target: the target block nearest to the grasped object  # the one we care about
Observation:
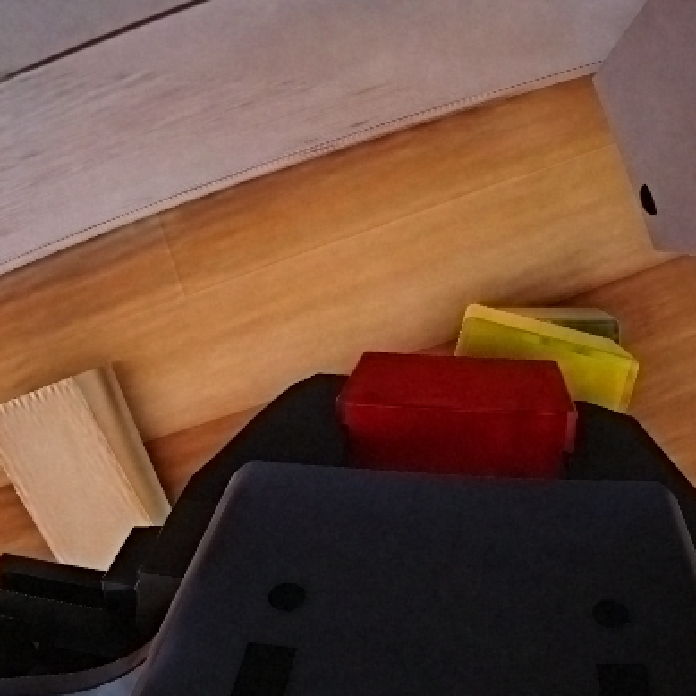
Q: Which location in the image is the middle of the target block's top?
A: (530, 426)
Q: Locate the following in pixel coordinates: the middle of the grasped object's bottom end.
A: (455, 443)
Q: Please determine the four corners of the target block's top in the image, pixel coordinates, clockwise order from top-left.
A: (465, 314), (642, 360), (591, 531), (418, 488)
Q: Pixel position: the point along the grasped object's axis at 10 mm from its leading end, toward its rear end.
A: (454, 465)
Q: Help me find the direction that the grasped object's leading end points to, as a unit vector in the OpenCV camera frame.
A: [0.02, -0.07, 1.00]
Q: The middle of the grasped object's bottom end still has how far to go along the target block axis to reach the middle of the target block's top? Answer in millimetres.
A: Can't tell exactly from nearly end-on: probably 0 to 14 mm. A side view would help.
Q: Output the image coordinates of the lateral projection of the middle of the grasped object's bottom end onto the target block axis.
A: (531, 431)
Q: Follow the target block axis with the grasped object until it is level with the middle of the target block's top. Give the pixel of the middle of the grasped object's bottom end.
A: (456, 438)
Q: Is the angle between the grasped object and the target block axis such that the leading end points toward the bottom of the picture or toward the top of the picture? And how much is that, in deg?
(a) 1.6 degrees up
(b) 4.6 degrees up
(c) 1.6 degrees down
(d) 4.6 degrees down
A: b
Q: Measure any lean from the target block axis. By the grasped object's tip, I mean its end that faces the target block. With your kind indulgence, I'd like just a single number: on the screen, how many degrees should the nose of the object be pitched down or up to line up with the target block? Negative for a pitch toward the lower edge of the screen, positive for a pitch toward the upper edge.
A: -4.6°
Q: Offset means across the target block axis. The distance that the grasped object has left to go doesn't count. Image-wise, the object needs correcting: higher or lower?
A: Higher
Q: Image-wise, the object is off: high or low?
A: Low
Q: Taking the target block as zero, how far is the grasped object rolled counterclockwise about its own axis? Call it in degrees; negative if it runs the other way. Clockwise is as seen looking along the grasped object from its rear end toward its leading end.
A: 12.1
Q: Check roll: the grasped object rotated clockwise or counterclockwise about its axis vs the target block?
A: Counterclockwise
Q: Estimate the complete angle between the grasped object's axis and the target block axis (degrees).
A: 4.7
